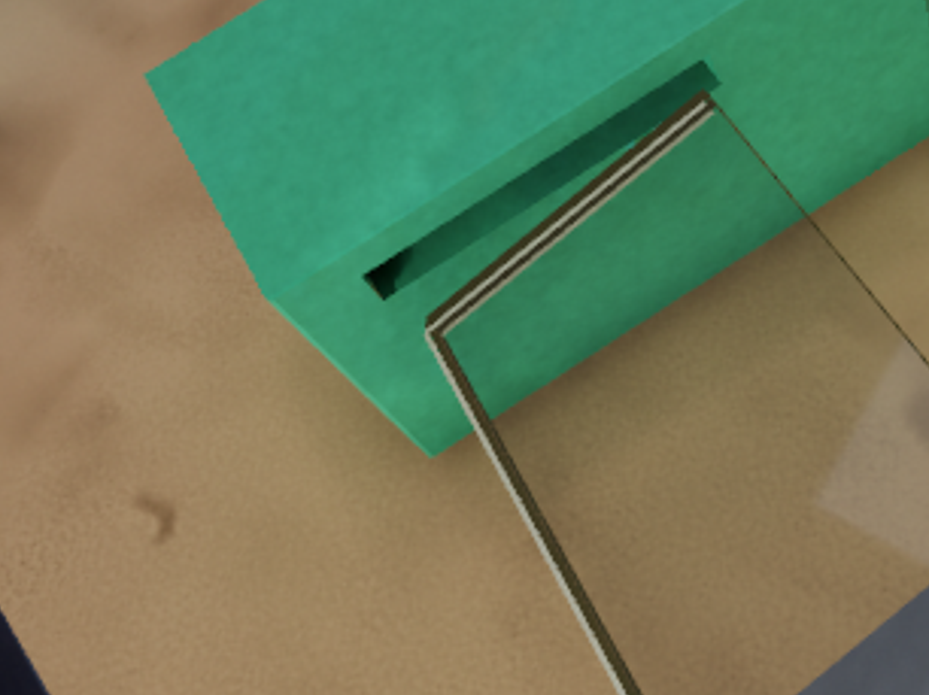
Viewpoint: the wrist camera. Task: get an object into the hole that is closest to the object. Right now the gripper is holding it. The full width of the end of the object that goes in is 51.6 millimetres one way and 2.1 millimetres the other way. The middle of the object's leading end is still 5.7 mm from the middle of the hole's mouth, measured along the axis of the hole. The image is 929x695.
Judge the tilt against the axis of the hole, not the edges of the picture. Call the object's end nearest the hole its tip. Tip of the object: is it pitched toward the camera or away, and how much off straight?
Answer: Away, 8°
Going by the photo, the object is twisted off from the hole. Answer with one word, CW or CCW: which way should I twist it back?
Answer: CW
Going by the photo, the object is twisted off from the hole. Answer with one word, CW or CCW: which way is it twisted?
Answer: CCW
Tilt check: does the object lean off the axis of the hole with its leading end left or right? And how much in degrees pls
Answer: 0 deg
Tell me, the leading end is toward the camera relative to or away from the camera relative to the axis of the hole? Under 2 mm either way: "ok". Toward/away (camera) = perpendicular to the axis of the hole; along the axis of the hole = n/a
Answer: ok
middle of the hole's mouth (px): (545, 178)
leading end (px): (563, 207)
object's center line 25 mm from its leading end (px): (640, 321)
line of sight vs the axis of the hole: 51 deg
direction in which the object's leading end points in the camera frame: [-0.49, -0.69, 0.53]
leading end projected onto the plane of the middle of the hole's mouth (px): (544, 179)
